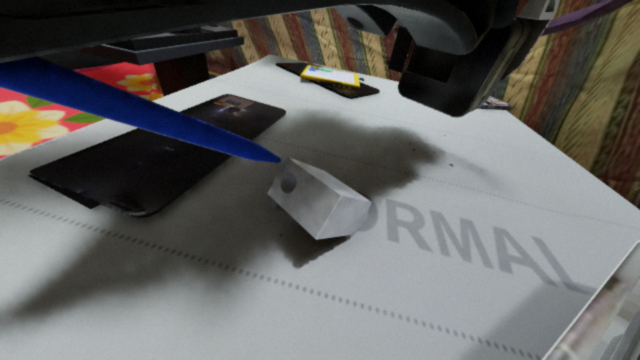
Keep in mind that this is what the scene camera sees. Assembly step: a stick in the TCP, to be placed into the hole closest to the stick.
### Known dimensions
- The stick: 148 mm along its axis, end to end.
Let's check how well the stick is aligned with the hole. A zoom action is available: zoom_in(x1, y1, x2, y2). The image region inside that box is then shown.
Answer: zoom_in(180, 110, 300, 230)
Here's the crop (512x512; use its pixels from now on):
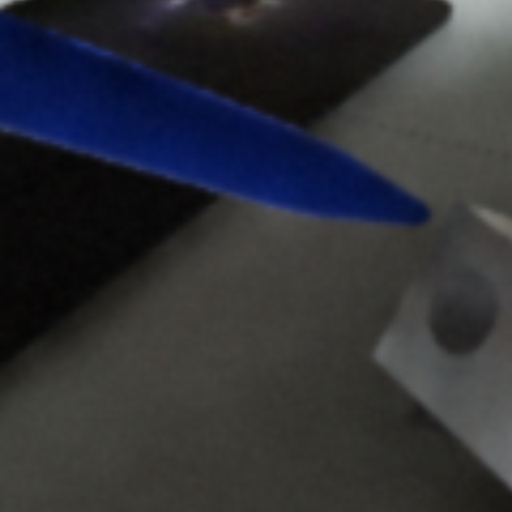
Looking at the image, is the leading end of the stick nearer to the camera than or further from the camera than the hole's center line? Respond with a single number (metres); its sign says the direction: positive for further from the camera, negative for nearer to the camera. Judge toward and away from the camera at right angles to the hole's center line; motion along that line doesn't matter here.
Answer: +0.002
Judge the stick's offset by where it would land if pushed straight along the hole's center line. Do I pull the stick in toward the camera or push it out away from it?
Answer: Pull it in toward the camera, 2 mm.
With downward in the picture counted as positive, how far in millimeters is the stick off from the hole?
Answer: -7 mm
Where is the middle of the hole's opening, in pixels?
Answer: [462, 311]
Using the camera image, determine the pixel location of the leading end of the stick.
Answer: [427, 216]
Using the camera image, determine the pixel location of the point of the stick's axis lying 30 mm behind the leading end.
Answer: [90, 99]
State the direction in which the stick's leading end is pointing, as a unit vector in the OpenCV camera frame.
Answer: [0.53, 0.16, 0.84]
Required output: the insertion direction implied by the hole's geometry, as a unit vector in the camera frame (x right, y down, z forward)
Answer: [0.53, 0.16, 0.83]
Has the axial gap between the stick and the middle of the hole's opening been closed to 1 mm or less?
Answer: No
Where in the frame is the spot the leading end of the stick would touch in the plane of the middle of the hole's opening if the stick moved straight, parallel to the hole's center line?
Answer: [465, 229]
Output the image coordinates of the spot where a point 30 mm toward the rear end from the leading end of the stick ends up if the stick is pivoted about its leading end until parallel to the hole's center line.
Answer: [88, 101]
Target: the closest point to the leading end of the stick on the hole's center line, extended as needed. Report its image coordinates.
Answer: [423, 302]
